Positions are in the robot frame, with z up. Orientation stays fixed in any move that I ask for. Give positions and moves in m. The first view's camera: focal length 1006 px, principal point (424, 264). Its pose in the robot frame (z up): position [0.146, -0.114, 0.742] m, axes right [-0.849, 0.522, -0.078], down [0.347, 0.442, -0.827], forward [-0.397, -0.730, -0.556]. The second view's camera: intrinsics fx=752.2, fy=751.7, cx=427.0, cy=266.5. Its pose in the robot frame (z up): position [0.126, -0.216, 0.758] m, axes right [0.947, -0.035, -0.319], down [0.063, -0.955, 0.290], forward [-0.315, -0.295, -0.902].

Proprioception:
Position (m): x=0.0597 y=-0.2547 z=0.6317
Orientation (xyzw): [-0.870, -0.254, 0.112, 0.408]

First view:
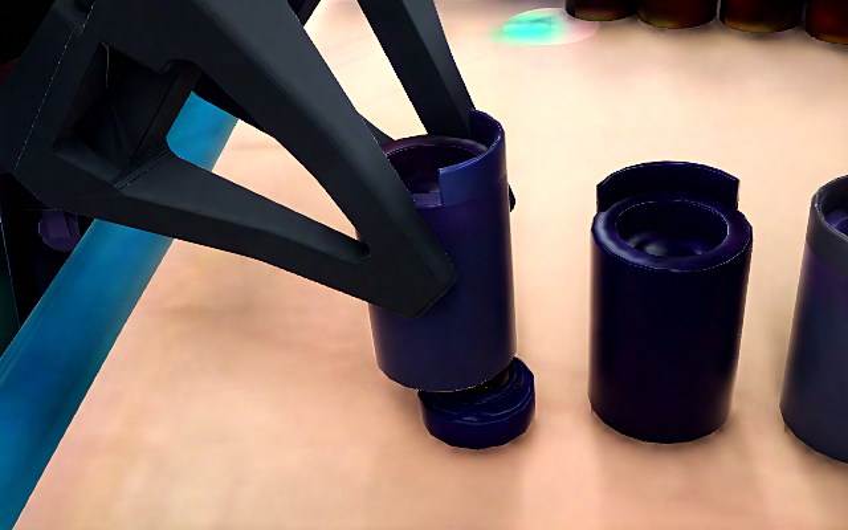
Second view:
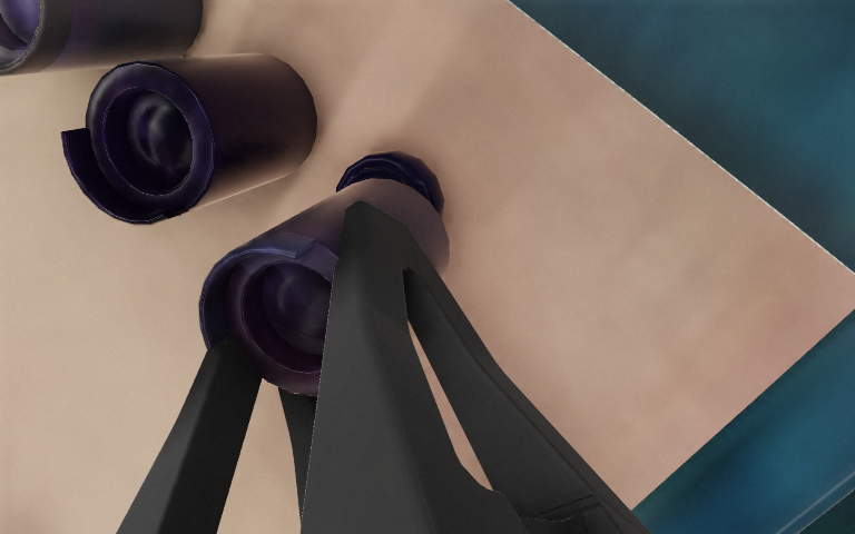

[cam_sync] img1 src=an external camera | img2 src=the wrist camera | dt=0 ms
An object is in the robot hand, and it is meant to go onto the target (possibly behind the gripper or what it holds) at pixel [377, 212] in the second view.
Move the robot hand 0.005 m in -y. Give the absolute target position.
x=0.0597 y=-0.2597 z=0.6317

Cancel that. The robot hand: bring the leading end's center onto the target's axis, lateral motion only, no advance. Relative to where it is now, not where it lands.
x=-0.0029 y=0.0064 z=0.0000
